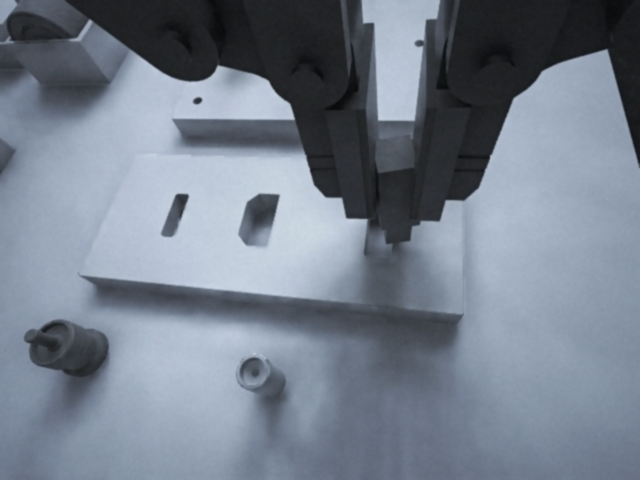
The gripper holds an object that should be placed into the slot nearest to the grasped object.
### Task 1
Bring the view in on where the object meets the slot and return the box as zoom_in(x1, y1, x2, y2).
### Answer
zoom_in(300, 100, 480, 280)
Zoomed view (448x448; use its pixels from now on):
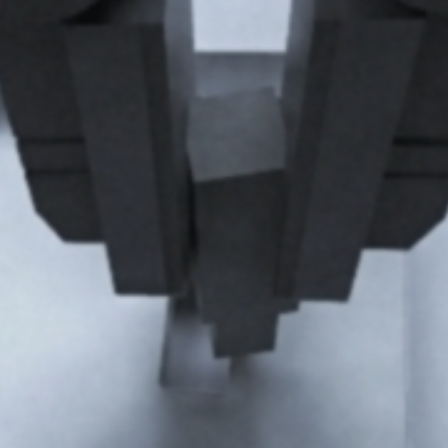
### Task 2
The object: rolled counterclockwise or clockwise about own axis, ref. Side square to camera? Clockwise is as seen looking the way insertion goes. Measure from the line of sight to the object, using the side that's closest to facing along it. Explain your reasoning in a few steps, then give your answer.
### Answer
Across its lower end, its midline runs from (201, 288) to (258, 280)
Square to the camera, that would run from (200, 283) to (259, 285)
So it's rolled about 11° counterclockwise
Answer: counterclockwise
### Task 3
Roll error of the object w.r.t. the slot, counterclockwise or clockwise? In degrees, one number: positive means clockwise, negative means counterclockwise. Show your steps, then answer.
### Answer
Across its lower end, its midline runs from (201, 288) to (258, 280)
Matched to the slot, that would run from (200, 282) to (259, 286)
So it's rolled about 14° counterclockwise
Answer: -14
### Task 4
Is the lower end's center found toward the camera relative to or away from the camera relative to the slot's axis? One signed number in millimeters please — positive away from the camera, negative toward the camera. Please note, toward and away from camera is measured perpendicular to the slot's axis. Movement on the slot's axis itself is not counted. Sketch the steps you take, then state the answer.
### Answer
Lower end at (229, 284), slot at (199, 313)
Gap along the axis ≈ 3.9 mm
Pushed straight in, it lands at (229, 302)
Its miss has a component of 12.0 px away from the camera
Scale that way ≈ 7.46 px/mm
Offset = 12.0 / 7.46 = 1.6 mm
Answer: 1.6
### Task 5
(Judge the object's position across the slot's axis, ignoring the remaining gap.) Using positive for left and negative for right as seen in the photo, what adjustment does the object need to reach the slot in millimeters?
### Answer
+3.3 mm
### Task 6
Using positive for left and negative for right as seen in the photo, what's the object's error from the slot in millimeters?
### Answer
-3.3 mm
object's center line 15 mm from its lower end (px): (232, 203)
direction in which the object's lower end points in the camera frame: [0.15, 0.47, 0.87]
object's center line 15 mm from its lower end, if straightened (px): (233, 205)
